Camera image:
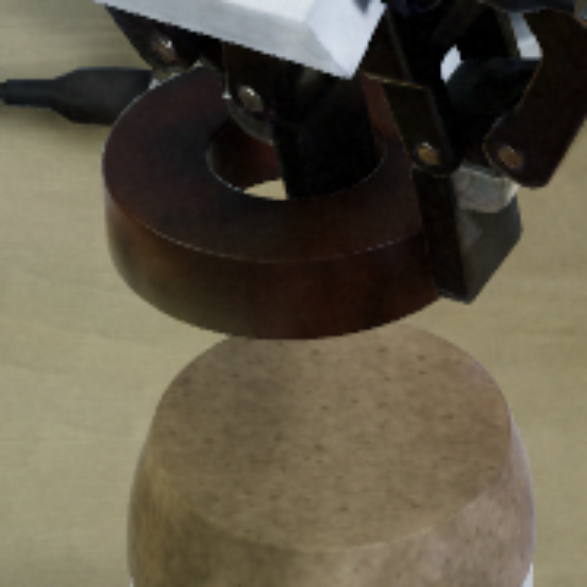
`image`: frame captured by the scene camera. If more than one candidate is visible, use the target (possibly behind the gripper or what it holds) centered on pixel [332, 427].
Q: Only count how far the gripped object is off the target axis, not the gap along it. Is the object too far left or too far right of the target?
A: left
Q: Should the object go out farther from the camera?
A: Yes
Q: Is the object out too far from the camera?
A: No
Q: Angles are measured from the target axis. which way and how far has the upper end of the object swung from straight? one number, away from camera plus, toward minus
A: +3.5°
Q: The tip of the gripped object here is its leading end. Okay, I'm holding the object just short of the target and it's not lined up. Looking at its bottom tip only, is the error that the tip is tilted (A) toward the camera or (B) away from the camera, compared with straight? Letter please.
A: A
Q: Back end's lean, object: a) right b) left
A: b
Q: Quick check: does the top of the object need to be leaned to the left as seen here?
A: No.
